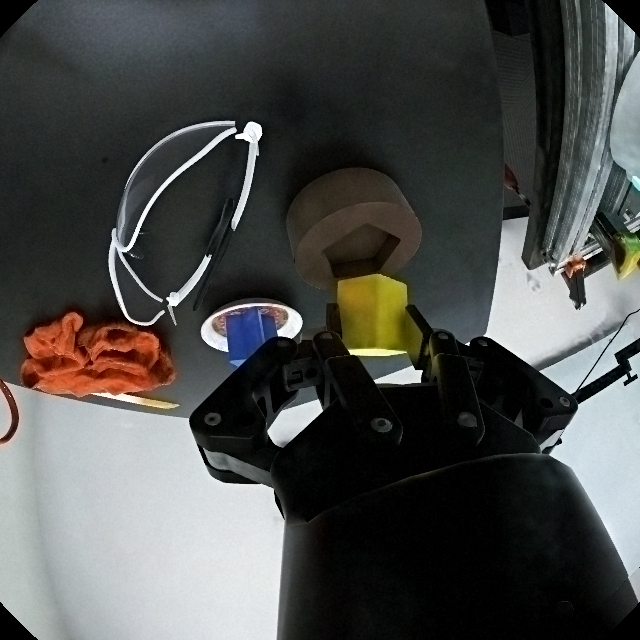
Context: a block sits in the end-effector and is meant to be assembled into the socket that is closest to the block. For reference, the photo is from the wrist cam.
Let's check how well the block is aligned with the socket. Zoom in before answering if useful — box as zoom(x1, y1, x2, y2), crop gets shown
zoom(260, 170, 450, 360)
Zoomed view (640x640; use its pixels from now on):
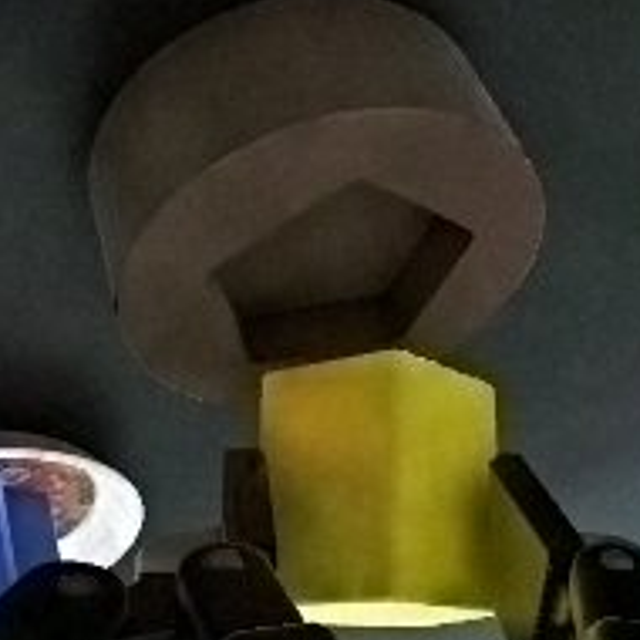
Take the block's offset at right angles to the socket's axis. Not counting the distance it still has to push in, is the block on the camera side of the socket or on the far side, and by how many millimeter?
On the far side, 20 mm.
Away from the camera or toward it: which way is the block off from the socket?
away
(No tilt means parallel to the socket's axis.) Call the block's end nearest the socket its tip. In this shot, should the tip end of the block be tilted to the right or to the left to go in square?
It should be tilted to the left.
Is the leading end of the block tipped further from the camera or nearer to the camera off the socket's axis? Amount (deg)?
Nearer, 10°
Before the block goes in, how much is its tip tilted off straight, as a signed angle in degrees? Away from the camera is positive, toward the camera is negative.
-10°
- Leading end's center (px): (374,391)
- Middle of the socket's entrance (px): (339,282)
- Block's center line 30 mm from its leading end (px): (374,559)
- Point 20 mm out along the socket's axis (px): (377,380)
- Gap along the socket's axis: 10 mm
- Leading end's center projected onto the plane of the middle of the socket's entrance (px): (357,345)
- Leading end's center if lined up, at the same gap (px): (358,329)
